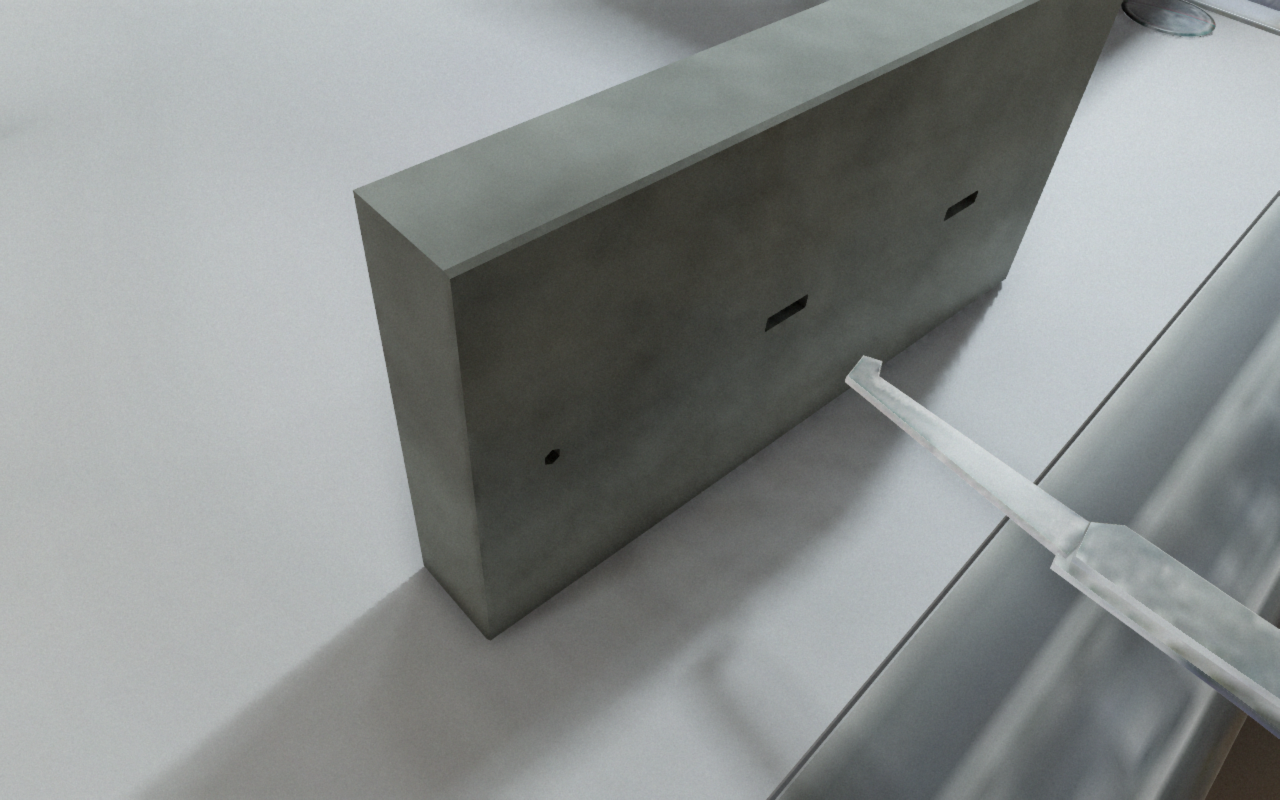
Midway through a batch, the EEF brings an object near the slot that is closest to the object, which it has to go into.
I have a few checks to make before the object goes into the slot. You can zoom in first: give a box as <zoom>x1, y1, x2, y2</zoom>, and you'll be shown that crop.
<zoom>670, 200, 1030, 560</zoom>
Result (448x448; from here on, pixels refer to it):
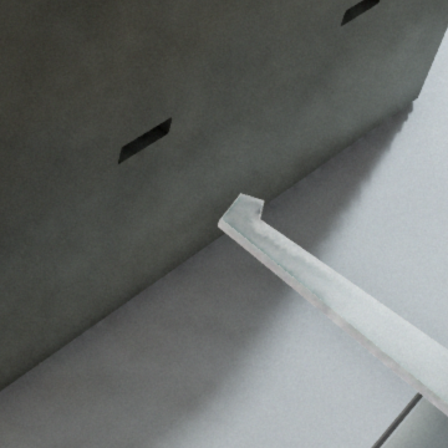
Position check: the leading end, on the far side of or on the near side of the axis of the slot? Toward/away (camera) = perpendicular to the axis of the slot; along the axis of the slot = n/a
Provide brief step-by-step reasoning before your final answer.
Leading end at [226, 204], slot at [145, 140]
Gap along the axis ≈ 10.8 mm
Pushed straight in, it lands at [152, 151]
Its miss has a component of 11.8 px to the far side
Scale that way ≈ 3.86 px/mm
Offset = 11.8 / 3.86 = 3.1 mm
Final answer: Far side
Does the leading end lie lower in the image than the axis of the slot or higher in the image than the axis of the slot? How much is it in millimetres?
Lower, 0.6 mm
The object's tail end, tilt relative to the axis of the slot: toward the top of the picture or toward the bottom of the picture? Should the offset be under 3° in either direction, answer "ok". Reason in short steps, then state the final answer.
Leading end at [226, 204]
20 mm back along its center line: [379, 312]
If it were straight, that would be at [380, 315]
The difference has a component of 1.3 px toward the top of the picture
At about 10.23 px/mm, that's 1.3 / 10.23 = 0.1 mm
Its tail end leans asin(0.1 / 20) = 0° that way
Final answer: ok
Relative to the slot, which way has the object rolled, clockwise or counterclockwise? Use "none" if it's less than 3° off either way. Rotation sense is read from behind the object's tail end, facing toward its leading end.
none
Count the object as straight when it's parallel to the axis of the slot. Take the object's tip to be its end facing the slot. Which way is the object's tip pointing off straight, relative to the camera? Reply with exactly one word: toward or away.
away
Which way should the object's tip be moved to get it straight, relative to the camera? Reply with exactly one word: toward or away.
toward
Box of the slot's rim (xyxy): [117, 116, 172, 164]
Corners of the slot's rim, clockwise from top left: [121, 147], [172, 116], [168, 133], [117, 164]
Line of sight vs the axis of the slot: 65°
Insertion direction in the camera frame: [-0.66, -0.57, 0.49]
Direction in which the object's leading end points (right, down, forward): [-0.64, -0.55, 0.53]
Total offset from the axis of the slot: 3.1 mm
